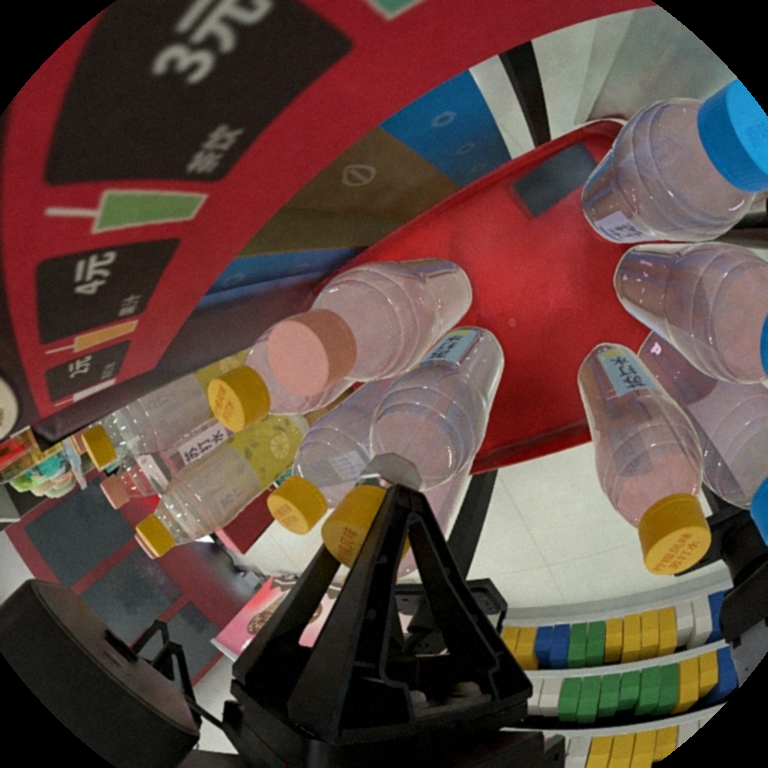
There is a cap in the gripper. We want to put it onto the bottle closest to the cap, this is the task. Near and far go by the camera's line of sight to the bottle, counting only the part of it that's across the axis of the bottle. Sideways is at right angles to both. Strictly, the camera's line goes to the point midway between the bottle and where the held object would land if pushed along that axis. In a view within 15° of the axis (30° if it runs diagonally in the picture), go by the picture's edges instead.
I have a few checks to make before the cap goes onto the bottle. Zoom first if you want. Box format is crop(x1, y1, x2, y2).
crop(340, 440, 500, 600)
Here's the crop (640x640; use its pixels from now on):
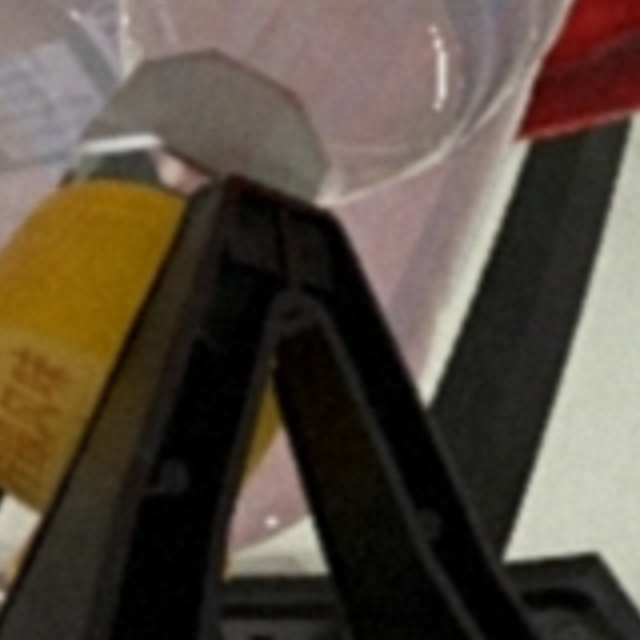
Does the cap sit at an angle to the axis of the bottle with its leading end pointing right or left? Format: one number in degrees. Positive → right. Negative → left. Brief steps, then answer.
Leading end at (161, 309)
10 mm back along its center line: (112, 380)
If it were straight, that would be at (113, 382)
The difference has a component of 2.0 px left
At about 11.06 px/mm, that's 2.0 / 11.06 = 0.2 mm
Its rear end leans asin(0.2 / 10) = 1° that way, so its leading end points right
Final answer: 1
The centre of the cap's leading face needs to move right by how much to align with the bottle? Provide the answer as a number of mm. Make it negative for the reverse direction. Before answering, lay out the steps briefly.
Leading end at (161, 309), bottle at (161, 231)
Gap along the axis ≈ 11.1 mm
Pushed straight on, it lands at (209, 236)
Its miss has a component of 43.3 px right
Scale that way ≈ 9.76 px/mm
Offset = 43.3 / 9.76 = 4.4 mm
Final answer: -4.4
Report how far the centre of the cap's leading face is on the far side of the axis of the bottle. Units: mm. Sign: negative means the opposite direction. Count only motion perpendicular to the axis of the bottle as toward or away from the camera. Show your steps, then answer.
Leading end at (161, 309), bottle at (161, 231)
Gap along the axis ≈ 11.1 mm
Pushed straight on, it lands at (209, 236)
Its miss has a component of 21.7 px toward the camera
Scale that way ≈ 6.22 px/mm
Offset = 21.7 / 6.22 = 3.5 mm
Final answer: -3.5
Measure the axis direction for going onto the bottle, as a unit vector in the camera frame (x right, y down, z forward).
[0.43, -0.38, 0.82]
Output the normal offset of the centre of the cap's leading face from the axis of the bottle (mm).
5.6
